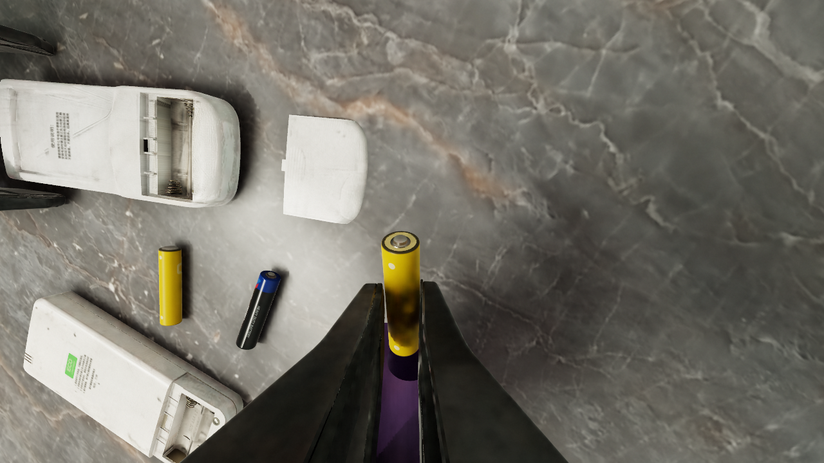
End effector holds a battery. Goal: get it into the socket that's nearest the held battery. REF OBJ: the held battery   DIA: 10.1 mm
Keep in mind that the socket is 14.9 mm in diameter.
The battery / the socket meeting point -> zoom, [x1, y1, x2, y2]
[340, 280, 480, 420]
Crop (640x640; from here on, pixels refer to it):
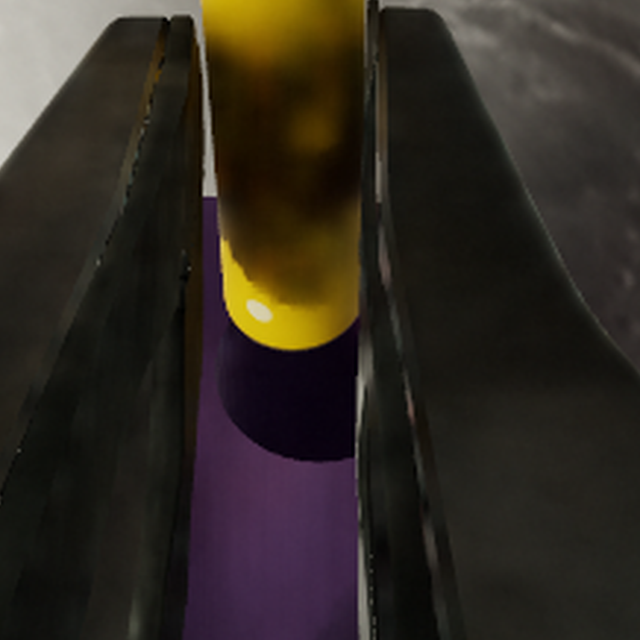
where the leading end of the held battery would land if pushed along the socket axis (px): [296, 320]
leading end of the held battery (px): [295, 300]
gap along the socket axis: 2.4 mm
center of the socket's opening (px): [320, 363]
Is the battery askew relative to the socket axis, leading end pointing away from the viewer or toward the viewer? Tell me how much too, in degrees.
toward, 1.5°
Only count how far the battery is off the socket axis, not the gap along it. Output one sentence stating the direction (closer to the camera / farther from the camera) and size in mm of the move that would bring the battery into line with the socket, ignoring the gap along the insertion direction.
Move it 3.6 mm closer to the camera.
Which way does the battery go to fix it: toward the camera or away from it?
Toward the camera, 3.6 mm.
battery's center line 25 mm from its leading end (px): [285, 48]
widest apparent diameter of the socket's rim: 210 px
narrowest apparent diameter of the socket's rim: 186 px
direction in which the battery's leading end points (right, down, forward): [0.01, 0.82, 0.57]
